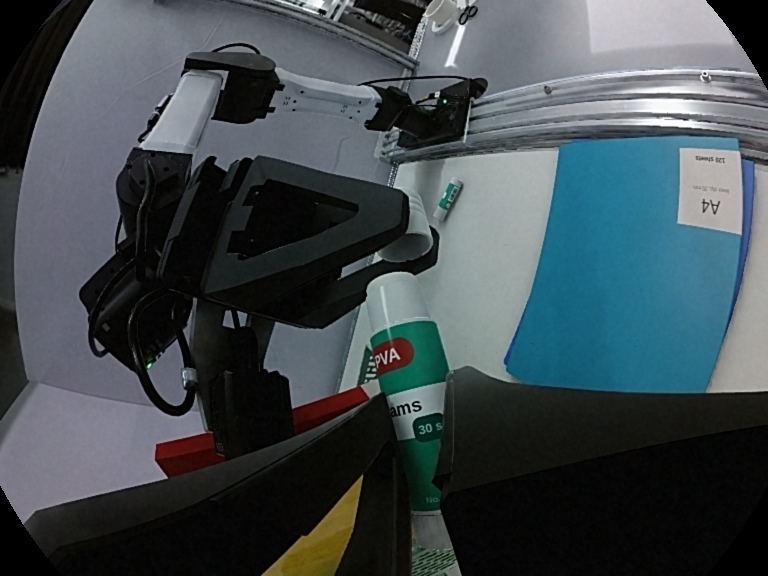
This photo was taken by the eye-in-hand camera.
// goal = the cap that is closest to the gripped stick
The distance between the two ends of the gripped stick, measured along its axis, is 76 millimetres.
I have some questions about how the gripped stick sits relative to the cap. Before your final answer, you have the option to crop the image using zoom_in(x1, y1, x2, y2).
zoom_in(230, 180, 550, 500)
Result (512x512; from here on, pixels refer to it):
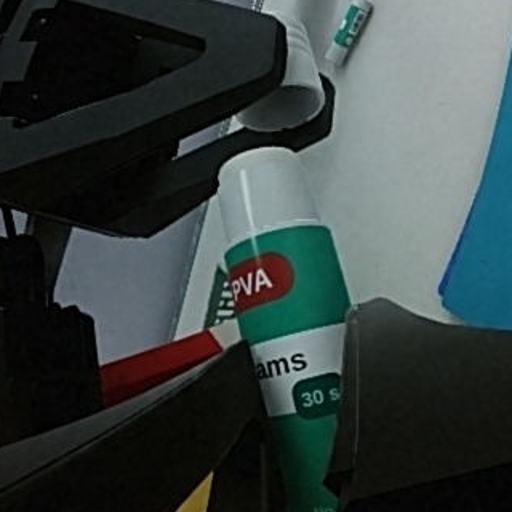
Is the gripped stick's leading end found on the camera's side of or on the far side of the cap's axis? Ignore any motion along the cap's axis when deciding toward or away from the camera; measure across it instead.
camera's side
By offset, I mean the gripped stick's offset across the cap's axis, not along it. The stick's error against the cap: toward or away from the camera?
Toward
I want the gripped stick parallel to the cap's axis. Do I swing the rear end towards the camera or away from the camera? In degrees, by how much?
1.0 degrees away
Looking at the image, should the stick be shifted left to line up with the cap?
No
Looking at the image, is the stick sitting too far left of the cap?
Yes
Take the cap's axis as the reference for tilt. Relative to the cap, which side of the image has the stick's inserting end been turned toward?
Left
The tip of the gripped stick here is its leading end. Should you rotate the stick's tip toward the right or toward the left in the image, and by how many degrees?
Toward the right, 3.6°
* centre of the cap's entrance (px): x=280, y=108
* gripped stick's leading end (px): x=258, y=166
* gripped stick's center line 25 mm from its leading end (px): x=289, y=293
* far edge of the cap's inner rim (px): x=283, y=128
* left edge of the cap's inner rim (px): x=240, y=116
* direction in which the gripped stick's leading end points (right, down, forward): [-0.21, -0.88, 0.43]
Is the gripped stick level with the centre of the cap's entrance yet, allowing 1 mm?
no
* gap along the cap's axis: 15.1 mm
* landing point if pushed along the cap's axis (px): x=246, y=100
